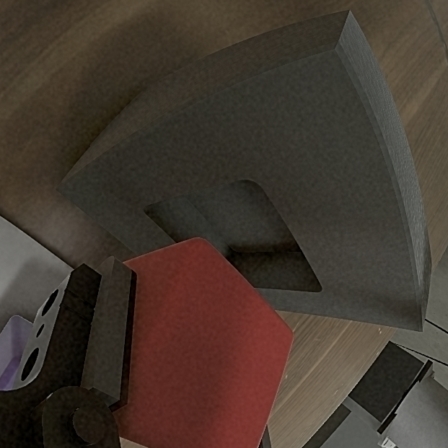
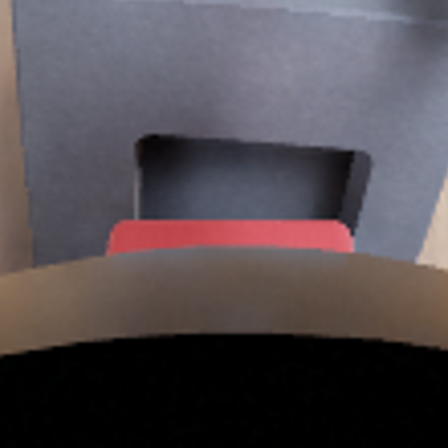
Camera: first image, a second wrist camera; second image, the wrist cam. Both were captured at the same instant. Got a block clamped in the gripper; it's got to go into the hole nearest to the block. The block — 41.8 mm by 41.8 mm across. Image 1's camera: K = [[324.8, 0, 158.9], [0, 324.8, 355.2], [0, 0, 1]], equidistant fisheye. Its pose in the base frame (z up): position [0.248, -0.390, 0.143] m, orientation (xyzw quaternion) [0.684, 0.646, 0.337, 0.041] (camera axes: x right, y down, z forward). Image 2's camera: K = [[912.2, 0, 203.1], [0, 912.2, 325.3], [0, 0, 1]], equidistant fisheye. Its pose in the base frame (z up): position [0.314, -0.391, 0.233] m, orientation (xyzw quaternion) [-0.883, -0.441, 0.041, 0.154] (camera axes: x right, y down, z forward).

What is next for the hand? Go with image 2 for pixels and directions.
Swing the block's rear end 6.1° further from the camera, pivoting on its leading end. Roll it 4.5° clockwise, as seen from its rear end. Move the block 0.0029 m to the right. Then guide it straight in.
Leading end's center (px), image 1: [199, 294]
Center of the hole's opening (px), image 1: [232, 246]
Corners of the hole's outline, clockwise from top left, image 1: [139, 207], [254, 177], [325, 293], [218, 285]
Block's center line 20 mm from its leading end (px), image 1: [172, 360]
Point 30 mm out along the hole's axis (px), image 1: [189, 331]
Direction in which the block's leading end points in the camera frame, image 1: [0.39, -0.90, 0.22]
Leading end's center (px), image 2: [230, 300]
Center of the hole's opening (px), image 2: [245, 227]
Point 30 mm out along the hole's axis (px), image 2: [245, 344]
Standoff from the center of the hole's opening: 0.0198 m
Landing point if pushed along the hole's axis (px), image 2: [231, 226]
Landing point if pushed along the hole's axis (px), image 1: [227, 239]
